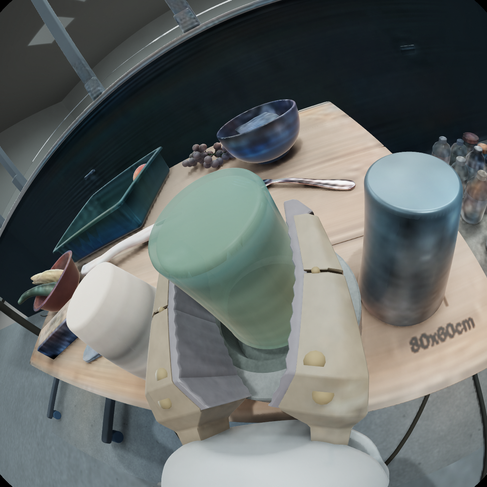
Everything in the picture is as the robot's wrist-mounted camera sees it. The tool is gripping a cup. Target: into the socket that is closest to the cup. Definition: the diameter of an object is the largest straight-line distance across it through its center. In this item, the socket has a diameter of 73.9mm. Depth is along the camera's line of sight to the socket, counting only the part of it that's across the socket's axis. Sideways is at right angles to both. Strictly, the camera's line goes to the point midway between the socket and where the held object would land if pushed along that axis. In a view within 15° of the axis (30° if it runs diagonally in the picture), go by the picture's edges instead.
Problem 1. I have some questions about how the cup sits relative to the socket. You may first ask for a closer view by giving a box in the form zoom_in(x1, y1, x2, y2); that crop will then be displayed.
zoom_in(150, 120, 400, 370)
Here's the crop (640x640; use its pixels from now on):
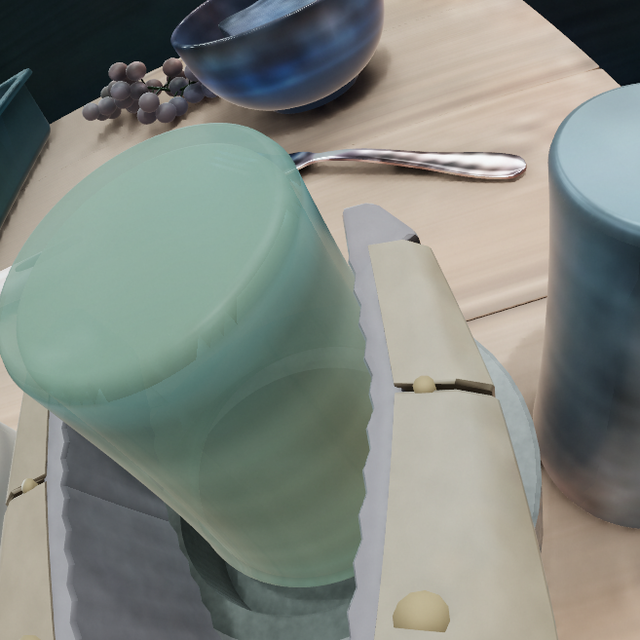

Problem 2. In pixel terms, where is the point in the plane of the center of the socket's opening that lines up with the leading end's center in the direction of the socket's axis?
[319, 466]

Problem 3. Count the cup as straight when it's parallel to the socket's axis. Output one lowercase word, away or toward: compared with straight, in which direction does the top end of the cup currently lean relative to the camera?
toward

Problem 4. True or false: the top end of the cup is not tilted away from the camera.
True

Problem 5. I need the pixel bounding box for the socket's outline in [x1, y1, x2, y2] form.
[180, 367, 437, 615]

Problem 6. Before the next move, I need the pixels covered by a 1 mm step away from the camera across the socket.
3.1

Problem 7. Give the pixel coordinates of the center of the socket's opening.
[300, 481]

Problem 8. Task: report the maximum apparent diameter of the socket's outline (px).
276 px

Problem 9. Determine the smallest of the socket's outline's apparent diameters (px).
228 px

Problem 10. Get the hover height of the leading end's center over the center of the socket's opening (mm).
6.5 mm

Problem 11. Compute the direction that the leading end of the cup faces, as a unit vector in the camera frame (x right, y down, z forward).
[0.43, 0.57, 0.70]

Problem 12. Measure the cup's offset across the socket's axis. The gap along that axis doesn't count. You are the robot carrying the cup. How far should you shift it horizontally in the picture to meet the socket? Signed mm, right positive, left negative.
-6.4 mm

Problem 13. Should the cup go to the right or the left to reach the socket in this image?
The left

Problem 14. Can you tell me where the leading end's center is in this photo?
[311, 455]
